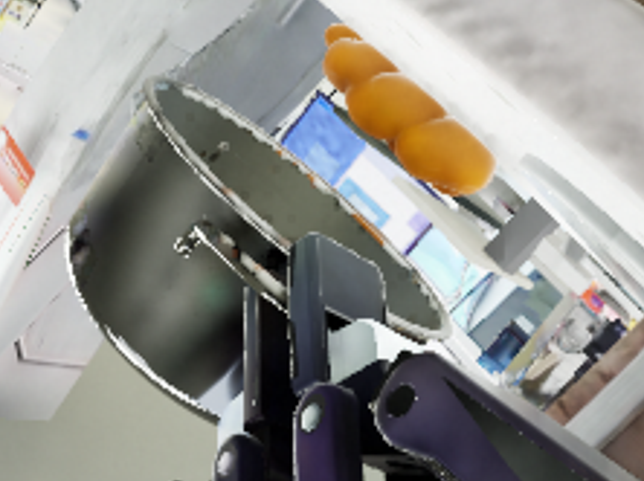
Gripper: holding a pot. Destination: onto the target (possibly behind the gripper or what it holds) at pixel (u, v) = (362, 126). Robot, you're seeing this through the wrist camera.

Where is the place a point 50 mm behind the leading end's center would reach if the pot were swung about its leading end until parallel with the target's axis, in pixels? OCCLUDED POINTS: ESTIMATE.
[217, 302]

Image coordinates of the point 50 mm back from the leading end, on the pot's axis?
[217, 306]

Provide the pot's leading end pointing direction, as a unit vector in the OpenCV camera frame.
[0.66, -0.73, -0.15]

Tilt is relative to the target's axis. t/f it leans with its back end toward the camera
true

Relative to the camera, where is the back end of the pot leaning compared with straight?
Toward the camera

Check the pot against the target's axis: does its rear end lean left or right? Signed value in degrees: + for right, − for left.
1

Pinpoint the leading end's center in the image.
[306, 197]

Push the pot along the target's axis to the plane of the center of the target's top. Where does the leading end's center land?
[365, 130]

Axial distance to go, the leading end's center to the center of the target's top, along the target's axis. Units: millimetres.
29.8 mm

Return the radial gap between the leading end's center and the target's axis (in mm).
1.6 mm
